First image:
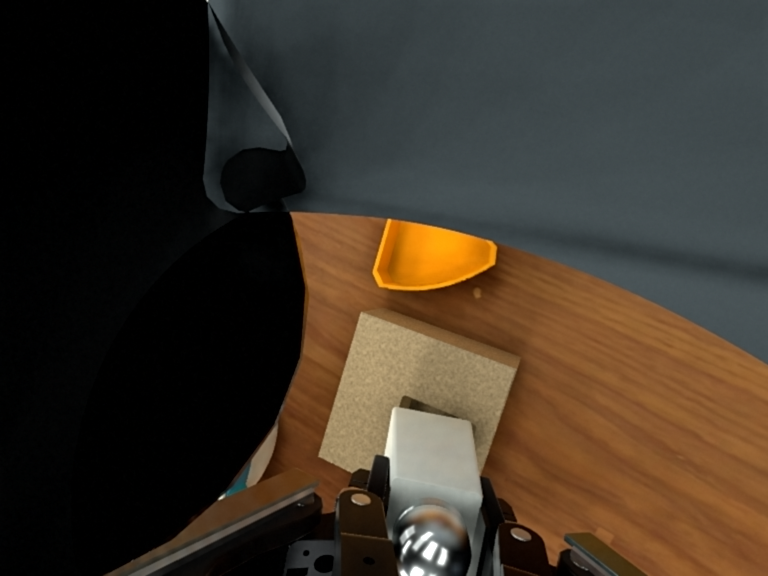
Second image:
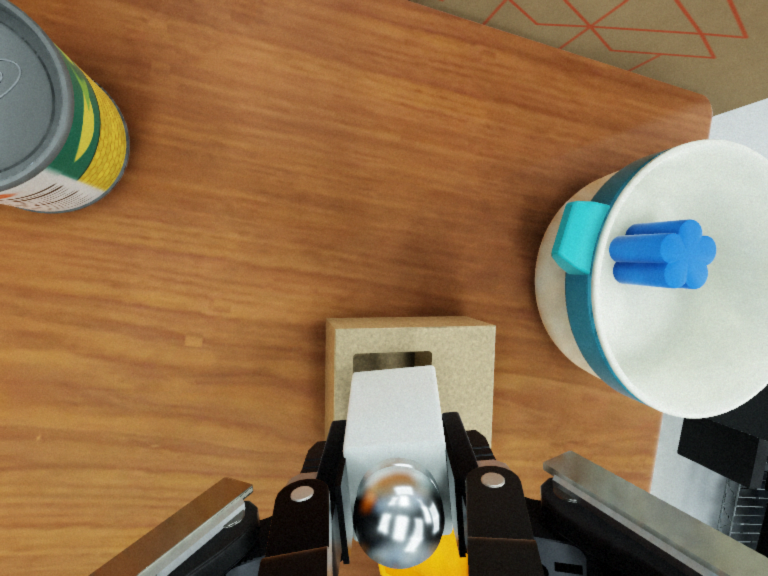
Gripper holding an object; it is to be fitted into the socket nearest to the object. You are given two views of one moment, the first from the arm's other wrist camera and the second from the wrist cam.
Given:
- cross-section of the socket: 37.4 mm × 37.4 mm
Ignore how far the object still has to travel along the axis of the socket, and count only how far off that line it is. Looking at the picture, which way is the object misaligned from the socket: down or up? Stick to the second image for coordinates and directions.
Down
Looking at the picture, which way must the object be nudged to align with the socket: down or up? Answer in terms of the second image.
Up
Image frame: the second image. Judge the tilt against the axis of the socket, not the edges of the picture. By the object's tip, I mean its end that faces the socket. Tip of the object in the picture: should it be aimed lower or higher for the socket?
lower
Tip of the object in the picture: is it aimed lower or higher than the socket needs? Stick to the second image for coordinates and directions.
higher
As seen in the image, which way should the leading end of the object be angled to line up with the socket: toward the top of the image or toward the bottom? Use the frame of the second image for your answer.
bottom
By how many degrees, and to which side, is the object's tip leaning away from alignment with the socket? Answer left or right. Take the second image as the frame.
15.9 degrees, right
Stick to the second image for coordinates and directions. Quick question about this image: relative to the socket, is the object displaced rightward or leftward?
It's displaced leftward.
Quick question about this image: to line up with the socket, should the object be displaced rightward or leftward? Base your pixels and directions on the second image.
It should be displaced rightward.
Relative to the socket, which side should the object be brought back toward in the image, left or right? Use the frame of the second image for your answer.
Right
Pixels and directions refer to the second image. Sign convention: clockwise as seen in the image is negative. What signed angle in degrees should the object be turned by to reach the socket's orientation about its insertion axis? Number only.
-7.3
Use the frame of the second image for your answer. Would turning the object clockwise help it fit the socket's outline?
Yes.
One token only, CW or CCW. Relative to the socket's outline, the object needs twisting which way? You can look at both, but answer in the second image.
CW
